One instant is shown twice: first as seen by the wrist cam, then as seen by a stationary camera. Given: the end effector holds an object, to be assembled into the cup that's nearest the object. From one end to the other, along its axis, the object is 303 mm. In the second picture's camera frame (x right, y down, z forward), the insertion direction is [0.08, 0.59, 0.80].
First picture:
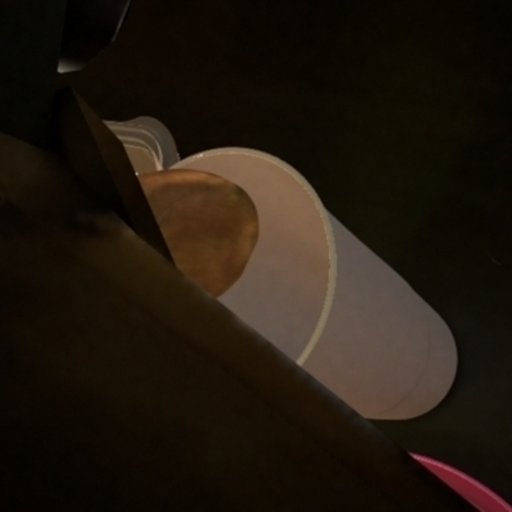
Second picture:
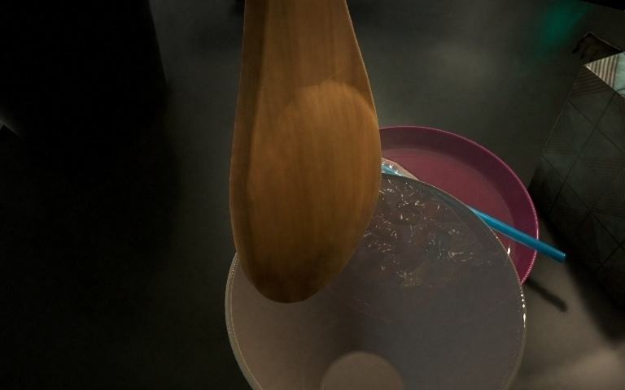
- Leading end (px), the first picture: (244, 254)
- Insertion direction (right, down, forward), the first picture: [0.61, 0.30, 0.74]
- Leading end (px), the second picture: (317, 285)
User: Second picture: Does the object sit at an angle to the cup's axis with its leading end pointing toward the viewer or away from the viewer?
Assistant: Toward
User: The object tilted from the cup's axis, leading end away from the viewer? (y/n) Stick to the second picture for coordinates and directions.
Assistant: No
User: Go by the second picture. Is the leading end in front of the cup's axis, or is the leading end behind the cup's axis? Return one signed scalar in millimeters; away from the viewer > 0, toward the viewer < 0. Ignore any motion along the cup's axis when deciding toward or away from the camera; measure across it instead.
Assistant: -0.1
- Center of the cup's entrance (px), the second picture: (369, 285)
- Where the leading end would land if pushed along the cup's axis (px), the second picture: (317, 287)
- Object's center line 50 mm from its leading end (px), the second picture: (300, 166)
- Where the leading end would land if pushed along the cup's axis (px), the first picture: (247, 255)
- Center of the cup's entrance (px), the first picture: (207, 275)
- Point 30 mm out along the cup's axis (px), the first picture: (158, 254)
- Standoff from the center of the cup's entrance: 2.2 mm
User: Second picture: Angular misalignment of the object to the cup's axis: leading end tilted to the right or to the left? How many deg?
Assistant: Right, 1°
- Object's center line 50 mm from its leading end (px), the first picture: (170, 243)
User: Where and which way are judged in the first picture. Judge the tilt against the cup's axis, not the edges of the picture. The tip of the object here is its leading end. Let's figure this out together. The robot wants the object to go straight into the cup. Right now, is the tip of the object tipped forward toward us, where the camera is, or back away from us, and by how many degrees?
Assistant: Back away from us, 9 degrees.
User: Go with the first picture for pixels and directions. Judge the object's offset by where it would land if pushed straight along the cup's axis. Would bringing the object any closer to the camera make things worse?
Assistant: Yes
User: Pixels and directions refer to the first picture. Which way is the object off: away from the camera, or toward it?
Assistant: toward
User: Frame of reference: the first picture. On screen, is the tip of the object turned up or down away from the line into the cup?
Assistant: up
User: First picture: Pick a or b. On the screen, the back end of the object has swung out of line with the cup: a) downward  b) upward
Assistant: a
